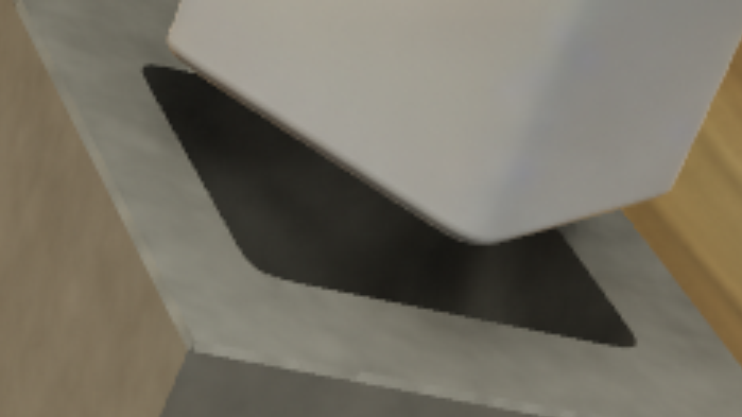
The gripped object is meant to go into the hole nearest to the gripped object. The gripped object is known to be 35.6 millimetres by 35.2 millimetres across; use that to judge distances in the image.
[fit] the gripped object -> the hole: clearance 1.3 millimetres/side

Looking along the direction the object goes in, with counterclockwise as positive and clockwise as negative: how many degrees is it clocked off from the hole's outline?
35°
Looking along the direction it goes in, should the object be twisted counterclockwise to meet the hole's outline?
No.
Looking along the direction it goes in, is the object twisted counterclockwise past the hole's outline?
Yes.
